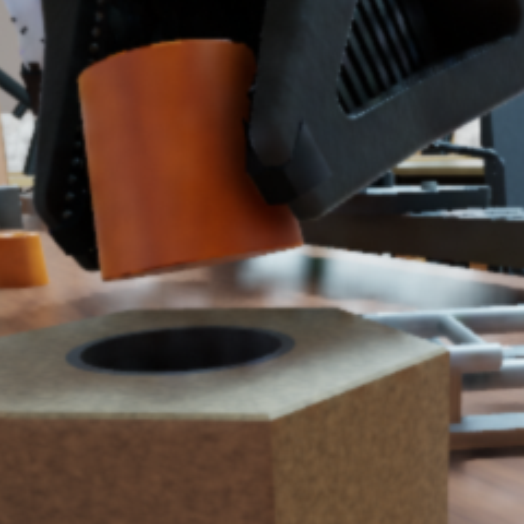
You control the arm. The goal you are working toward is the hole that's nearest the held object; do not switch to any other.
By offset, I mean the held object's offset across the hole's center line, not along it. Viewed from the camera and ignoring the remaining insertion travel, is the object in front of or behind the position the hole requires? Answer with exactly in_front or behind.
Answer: in_front
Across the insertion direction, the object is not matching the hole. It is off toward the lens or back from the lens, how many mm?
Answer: Toward the lens, 4 mm.
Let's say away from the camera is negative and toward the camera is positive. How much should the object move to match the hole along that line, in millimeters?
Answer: -4 mm
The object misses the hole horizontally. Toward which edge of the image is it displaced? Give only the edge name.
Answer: right
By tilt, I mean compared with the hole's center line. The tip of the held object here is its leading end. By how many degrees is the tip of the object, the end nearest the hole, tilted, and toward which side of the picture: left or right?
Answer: 7° to the right
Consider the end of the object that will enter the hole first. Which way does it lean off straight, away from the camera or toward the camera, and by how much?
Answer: Toward the camera, 9°
